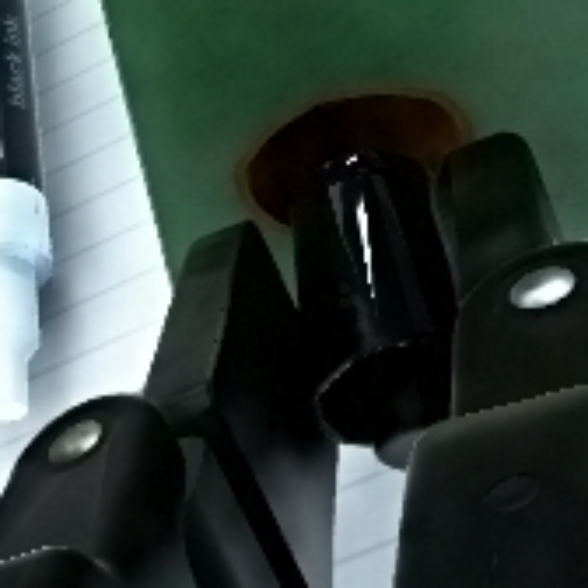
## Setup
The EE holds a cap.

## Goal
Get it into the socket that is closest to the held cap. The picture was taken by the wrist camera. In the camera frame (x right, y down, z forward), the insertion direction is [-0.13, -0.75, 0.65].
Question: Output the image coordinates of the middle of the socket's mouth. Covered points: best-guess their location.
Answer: (355, 165)
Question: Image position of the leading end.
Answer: (362, 197)
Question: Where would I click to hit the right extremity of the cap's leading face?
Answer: (436, 179)
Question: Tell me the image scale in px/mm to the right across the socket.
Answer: 10.1
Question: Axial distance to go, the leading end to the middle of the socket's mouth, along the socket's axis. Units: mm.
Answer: 2.1 mm
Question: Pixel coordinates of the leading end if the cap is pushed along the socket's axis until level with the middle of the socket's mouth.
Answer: (357, 180)
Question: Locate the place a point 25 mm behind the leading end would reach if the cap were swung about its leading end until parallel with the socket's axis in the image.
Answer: (426, 425)
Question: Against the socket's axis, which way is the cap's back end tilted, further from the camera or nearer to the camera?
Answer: Nearer
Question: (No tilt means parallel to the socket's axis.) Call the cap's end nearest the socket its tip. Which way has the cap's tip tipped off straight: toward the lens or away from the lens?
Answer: Away from the lens, by 4°.
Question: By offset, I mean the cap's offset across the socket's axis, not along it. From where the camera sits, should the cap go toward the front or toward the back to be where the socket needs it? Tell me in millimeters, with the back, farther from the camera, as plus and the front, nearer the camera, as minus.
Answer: -2.7 mm
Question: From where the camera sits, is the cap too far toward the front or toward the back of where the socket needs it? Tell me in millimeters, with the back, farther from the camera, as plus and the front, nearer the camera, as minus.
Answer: +2.7 mm
